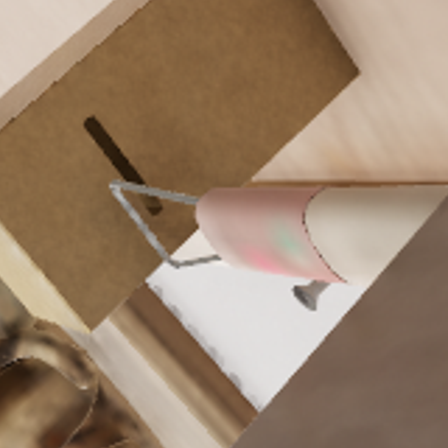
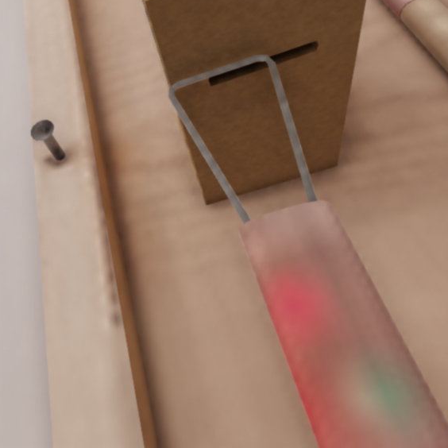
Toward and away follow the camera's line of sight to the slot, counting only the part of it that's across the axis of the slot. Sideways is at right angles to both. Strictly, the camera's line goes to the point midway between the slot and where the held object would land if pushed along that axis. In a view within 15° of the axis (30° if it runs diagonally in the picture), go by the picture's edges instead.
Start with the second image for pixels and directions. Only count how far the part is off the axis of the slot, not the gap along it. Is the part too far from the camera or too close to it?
Too close to the camera, by 7 mm.
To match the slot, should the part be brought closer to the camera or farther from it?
Farther
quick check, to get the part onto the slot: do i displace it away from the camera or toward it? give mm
away from the camera, 7 mm
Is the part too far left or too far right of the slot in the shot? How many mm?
Left, 9 mm
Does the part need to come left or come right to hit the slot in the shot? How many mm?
Right, 9 mm
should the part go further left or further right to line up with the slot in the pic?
further right
